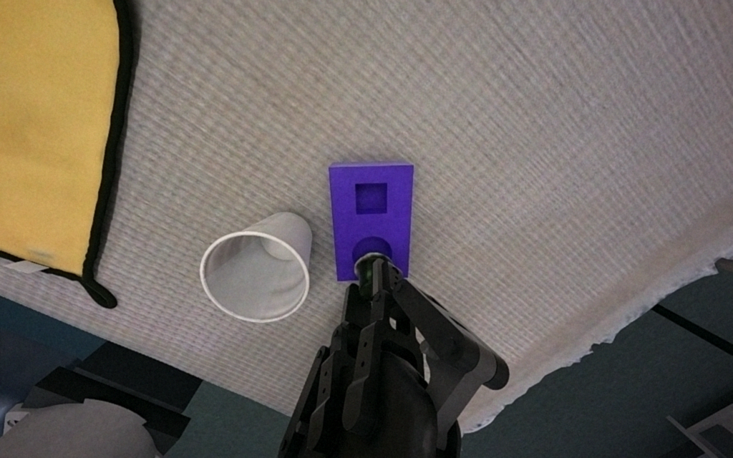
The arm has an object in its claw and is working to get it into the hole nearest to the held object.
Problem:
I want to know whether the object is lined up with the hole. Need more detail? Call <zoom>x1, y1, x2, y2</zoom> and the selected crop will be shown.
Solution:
<zoom>340, 200, 440, 300</zoom>
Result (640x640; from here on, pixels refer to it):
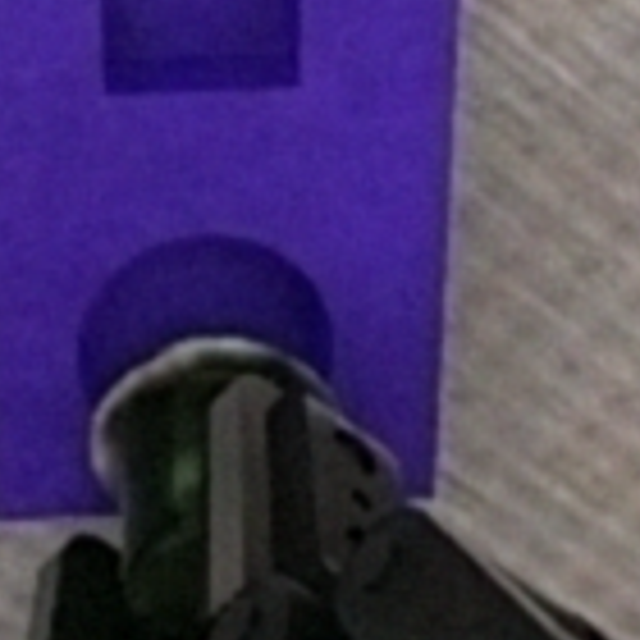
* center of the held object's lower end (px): [216, 438]
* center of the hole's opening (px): [205, 353]
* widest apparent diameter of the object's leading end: 253 px
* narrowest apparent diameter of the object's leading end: 193 px
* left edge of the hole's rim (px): [77, 375]
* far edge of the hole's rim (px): [224, 464]
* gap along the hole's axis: 13.1 mm
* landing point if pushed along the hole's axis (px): [208, 391]
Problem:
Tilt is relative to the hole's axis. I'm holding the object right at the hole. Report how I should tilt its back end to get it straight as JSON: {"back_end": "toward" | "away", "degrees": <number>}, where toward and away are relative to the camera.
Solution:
{"back_end": "toward", "degrees": 10}
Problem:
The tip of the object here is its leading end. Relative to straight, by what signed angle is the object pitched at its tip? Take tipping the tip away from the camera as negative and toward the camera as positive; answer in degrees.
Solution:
+10°
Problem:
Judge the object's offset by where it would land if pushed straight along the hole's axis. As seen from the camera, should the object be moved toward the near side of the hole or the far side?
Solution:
near
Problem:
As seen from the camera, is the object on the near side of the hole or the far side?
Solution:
far
